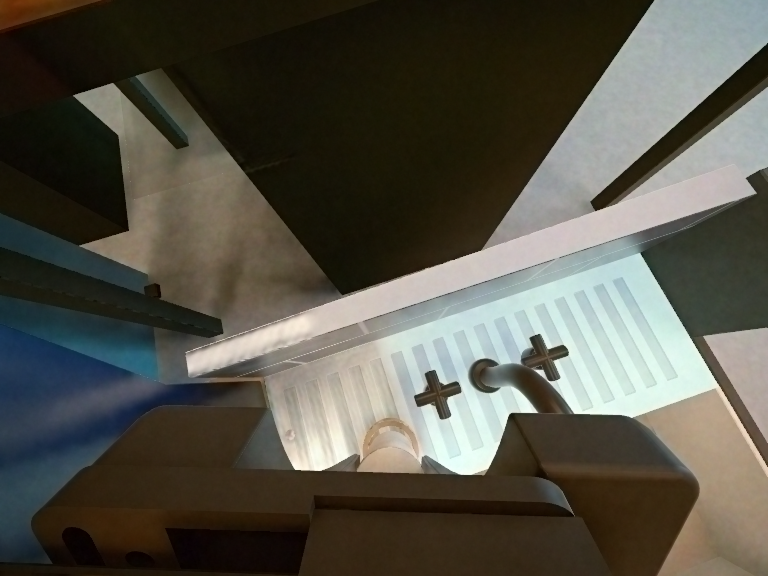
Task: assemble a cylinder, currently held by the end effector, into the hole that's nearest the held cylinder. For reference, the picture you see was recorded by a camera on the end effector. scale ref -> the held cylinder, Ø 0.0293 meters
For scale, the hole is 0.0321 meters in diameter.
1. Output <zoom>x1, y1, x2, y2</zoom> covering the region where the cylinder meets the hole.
<zoom>340, 410, 450, 520</zoom>
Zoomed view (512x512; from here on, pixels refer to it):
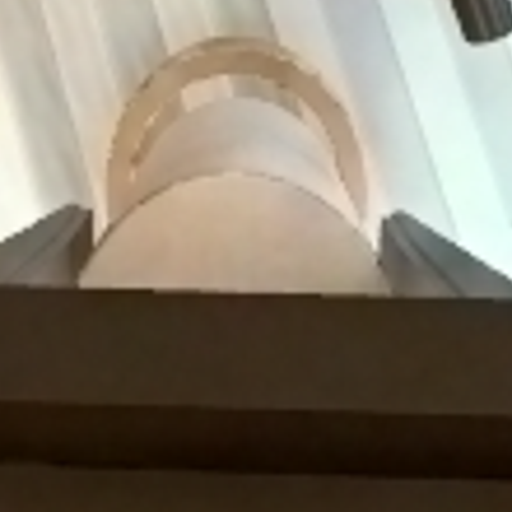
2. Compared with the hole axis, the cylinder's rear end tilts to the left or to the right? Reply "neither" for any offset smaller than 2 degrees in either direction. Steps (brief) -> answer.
Leading end at (238, 212)
50 mm back along its center line: (236, 280)
If it were straight, that would be at (234, 326)
The difference has a component of 2.9 px to the right
At about 9.36 px/mm, that's 2.9 / 9.36 = 0.3 mm
Its rear end leans asin(0.3 / 50) = 0° that way
=> neither
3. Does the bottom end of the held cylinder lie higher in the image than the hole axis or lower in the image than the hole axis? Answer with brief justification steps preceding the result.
Leading end at (238, 212), hole at (235, 188)
Gap along the axis ≈ 22.9 mm
Pushed straight in, it lands at (239, 176)
Its miss has a component of 12.3 px toward the top of the picture
Scale that way ≈ 7.15 px/mm
Offset = 12.3 / 7.15 = 1.7 mm
=> Higher
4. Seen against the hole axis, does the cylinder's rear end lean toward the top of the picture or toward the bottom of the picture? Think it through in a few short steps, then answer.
Leading end at (238, 212)
50 mm back along its center line: (236, 280)
If it were straight, that would be at (234, 326)
The difference has a component of 45.4 px toward the top of the picture
At about 10.5 px/mm, that's 45.4 / 10.5 = 4.3 mm
Its rear end leans asin(4.3 / 50) = 5° that way, so its leading end points toward the bottom of the picture
=> Up
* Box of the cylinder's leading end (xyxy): [133, 97, 344, 333]
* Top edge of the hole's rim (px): (235, 74)
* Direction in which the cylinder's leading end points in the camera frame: [0.02, 0.35, 0.94]
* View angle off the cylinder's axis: 7 degrees
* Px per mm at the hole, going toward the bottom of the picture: 7.2
